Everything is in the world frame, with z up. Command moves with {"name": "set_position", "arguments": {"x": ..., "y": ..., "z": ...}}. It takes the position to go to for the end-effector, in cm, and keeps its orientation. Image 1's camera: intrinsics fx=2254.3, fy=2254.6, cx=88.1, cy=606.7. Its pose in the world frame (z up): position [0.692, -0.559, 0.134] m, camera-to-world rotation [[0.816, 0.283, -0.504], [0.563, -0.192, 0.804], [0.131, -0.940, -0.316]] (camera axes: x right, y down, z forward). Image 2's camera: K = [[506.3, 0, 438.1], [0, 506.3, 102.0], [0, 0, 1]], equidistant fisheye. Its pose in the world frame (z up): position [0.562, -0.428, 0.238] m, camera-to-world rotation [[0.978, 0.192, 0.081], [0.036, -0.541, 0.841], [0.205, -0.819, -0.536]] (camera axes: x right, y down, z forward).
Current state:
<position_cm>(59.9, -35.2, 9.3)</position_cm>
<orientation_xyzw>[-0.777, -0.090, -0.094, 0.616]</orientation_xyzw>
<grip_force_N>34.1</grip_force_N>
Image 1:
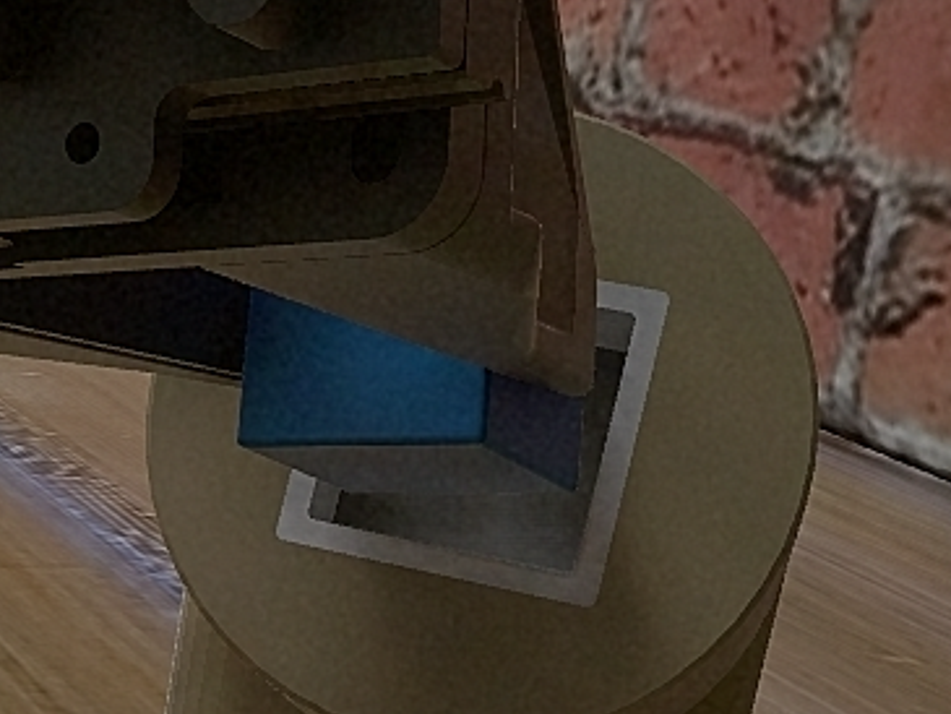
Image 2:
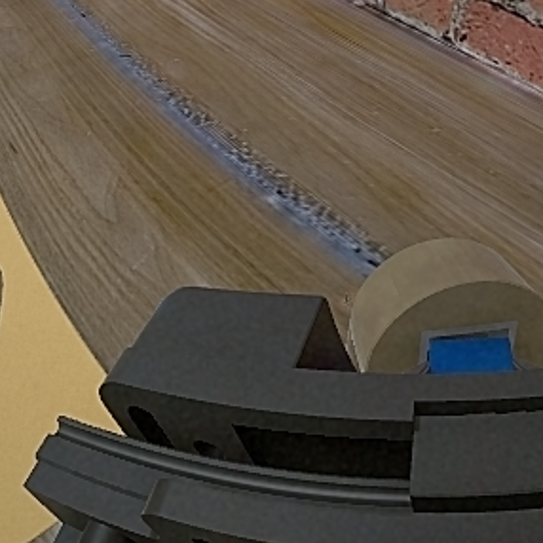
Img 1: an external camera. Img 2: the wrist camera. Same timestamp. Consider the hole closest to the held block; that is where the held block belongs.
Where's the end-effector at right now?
(59.9, -35.2, 9.3)
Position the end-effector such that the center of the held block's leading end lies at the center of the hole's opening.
{"name": "set_position", "arguments": {"x": 59.9, "y": -34.9, "z": 8.8}}
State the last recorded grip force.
34.1 N
